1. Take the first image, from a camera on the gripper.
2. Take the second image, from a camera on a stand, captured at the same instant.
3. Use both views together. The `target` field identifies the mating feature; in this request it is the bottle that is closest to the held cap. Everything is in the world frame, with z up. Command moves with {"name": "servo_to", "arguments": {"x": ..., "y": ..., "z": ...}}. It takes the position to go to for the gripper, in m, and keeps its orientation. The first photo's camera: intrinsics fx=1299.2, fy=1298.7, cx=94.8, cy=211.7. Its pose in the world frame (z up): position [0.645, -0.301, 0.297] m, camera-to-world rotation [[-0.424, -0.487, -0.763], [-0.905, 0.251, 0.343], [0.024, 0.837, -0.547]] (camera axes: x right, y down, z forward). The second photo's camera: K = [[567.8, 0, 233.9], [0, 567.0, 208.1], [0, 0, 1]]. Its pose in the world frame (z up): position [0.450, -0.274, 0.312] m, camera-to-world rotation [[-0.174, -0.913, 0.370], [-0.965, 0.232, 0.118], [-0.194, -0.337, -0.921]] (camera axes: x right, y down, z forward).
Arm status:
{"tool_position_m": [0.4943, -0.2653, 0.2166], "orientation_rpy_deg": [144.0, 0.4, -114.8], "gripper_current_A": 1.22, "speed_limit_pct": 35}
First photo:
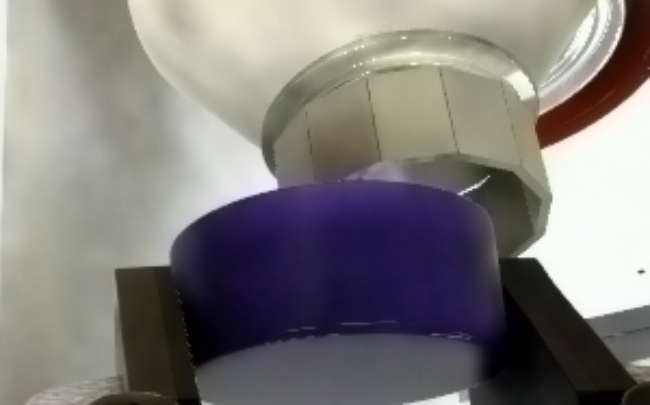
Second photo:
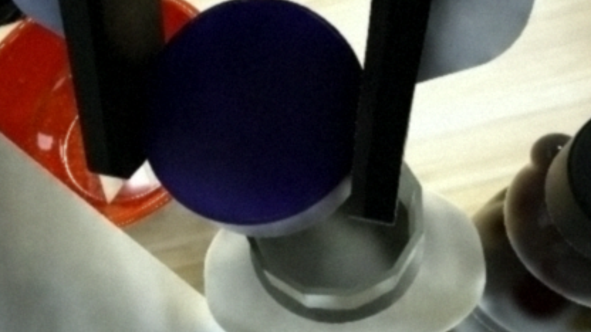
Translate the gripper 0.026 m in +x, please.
{"name": "servo_to", "arguments": {"x": 0.5203, "y": -0.2653, "z": 0.2166}}
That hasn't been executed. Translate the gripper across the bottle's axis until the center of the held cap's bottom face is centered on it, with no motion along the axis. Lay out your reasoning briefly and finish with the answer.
Now at [0.4943, -0.2653, 0.2166]
Move by [-0.0157, -0.0090, 0.0000]
x: 0.4943 - 0.0157 = 0.4786
y: -0.2653 - 0.0090 = -0.2743
z: 0.2166 + 0.0000 = 0.2166
=> {"name": "servo_to", "arguments": {"x": 0.4786, "y": -0.2743, "z": 0.2166}}
